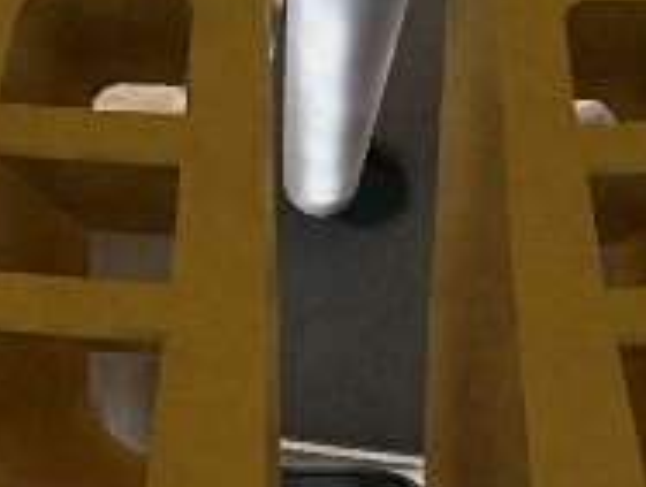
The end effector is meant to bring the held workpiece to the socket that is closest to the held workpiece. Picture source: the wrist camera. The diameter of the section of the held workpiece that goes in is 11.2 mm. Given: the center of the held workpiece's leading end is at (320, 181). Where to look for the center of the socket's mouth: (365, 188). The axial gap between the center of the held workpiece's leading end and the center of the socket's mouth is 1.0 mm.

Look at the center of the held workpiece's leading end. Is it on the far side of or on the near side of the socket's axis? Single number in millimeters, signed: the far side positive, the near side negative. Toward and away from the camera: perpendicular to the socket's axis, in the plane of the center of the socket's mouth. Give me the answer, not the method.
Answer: 2.9

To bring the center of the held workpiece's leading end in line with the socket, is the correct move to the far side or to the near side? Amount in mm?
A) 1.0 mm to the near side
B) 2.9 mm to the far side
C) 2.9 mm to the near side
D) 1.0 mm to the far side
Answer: C

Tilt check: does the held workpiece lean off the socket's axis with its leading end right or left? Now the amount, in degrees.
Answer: Left, 5.9°

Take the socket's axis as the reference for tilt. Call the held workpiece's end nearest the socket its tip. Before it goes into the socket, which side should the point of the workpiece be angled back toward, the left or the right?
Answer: It should be angled back toward the right.

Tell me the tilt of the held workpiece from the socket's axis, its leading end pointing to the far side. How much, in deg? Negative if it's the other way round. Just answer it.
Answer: 7.5

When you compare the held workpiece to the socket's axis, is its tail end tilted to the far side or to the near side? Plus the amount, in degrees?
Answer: Near side, 7.5°

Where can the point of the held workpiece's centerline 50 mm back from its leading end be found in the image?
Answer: (332, 101)

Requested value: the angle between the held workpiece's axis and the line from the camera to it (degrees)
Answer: 11.7°

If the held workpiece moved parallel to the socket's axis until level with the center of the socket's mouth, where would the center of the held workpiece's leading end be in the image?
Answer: (321, 183)

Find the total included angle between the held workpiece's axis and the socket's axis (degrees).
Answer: 9.5°
